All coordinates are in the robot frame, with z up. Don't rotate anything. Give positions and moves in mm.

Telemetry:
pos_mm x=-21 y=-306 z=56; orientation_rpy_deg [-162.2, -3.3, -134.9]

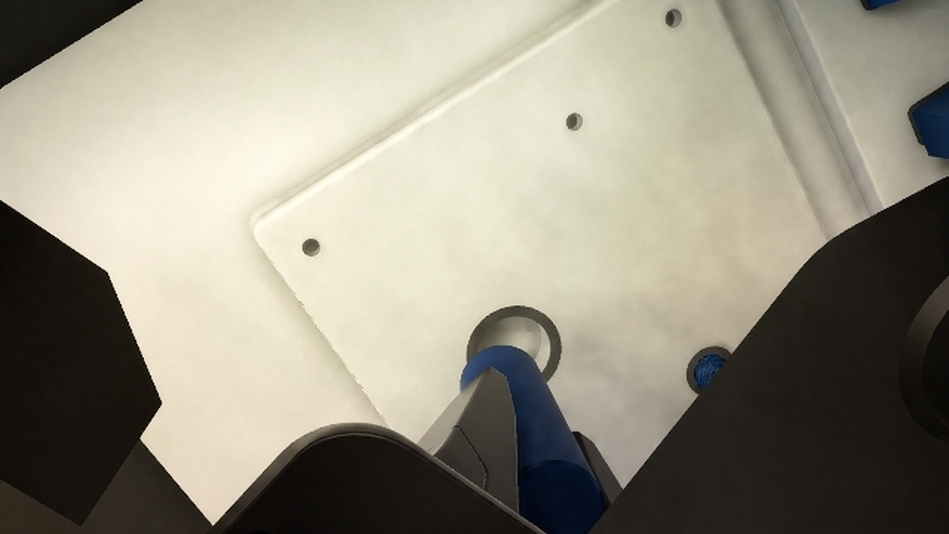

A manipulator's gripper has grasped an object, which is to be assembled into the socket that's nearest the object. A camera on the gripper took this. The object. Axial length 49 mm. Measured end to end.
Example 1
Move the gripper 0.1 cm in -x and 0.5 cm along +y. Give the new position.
x=-22 y=-301 z=56
